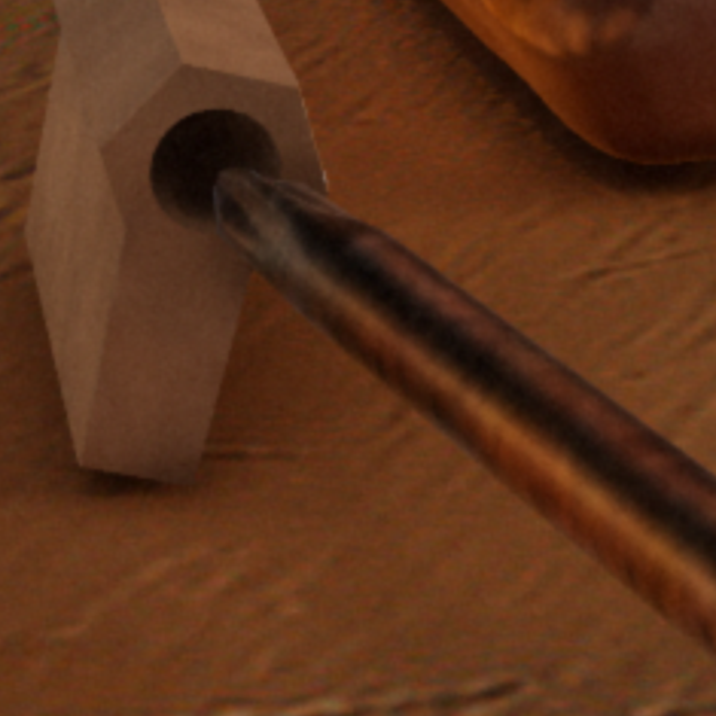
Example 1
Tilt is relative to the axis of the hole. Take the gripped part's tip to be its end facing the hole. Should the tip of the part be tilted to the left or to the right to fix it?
The tip should be tilted to the right.
